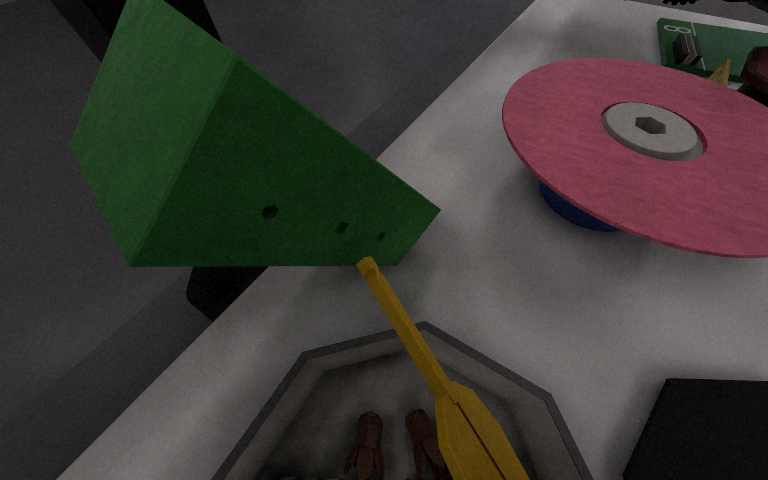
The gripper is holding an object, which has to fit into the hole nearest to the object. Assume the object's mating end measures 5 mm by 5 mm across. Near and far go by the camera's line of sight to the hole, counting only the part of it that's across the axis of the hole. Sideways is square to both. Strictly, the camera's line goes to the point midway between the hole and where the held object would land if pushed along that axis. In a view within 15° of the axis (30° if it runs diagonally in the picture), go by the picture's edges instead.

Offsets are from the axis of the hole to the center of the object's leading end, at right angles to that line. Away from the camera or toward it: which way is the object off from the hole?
toward

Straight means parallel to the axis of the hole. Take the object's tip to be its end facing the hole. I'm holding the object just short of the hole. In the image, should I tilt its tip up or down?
Down
